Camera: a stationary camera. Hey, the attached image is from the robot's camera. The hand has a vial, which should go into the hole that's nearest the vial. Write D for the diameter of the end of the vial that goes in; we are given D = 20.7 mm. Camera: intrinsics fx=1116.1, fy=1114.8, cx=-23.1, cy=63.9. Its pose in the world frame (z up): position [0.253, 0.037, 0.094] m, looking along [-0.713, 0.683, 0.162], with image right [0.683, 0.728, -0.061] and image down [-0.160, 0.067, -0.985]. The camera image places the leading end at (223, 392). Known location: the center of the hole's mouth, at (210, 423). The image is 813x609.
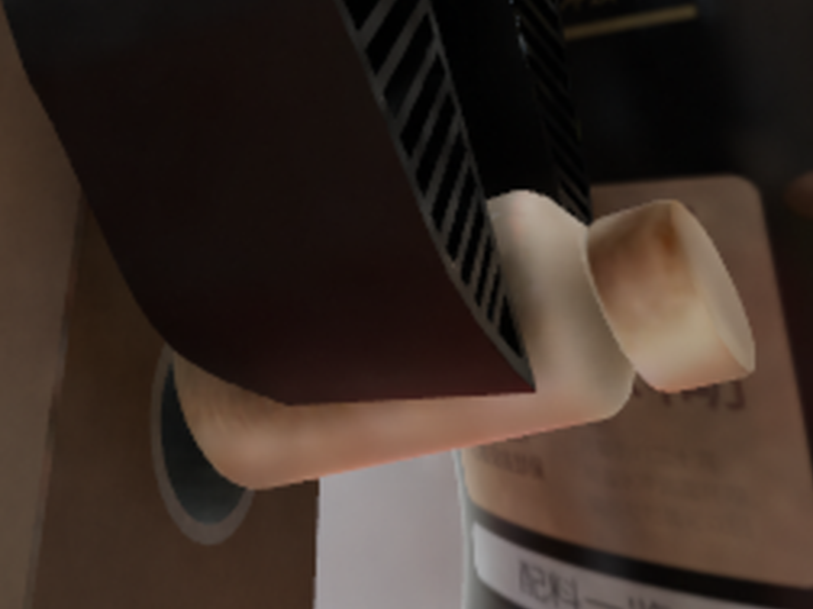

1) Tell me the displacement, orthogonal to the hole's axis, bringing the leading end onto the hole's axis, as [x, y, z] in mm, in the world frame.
[-0.7, 6.3, -4.5]
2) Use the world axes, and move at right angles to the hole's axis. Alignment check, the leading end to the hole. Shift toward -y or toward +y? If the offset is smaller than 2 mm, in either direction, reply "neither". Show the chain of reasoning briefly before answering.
Move toward the bottom of the picture ≈ 3.4 mm, along [0.02, -0.17, -0.99]
Move away from the viewer ≈ 7.0 mm, along [-0.10, 0.98, -0.17]
y: 3.4 × -0.17 + 7.0 × 0.98 = 6.3 mm
Answer: +y
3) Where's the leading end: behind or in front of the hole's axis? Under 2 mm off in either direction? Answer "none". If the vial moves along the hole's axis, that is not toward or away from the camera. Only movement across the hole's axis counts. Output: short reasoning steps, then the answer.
Leading end at (223, 392), hole at (210, 423)
Gap along the axis ≈ 5.6 mm
Pushed straight in, it lands at (178, 390)
Its miss has a component of 31.6 px toward the viewer
Scale that way ≈ 4.52 px/mm
Offset = 31.6 / 4.52 = 7.0 mm
Answer: In front
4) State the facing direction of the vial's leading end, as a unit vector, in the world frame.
[-0.97, -0.08, -0.25]
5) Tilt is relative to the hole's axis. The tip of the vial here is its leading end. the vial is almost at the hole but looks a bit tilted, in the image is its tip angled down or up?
its tip is angled down.
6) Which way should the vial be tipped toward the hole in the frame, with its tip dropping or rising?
rising
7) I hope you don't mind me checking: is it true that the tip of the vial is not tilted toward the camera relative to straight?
Yes
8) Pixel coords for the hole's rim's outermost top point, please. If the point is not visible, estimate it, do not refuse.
(209, 326)
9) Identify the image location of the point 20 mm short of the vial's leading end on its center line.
(393, 347)
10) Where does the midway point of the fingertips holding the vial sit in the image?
(416, 366)
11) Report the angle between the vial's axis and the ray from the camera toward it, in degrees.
59
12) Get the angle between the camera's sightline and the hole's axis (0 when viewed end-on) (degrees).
61
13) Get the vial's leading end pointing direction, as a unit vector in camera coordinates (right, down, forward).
[-0.70, 0.39, 0.59]
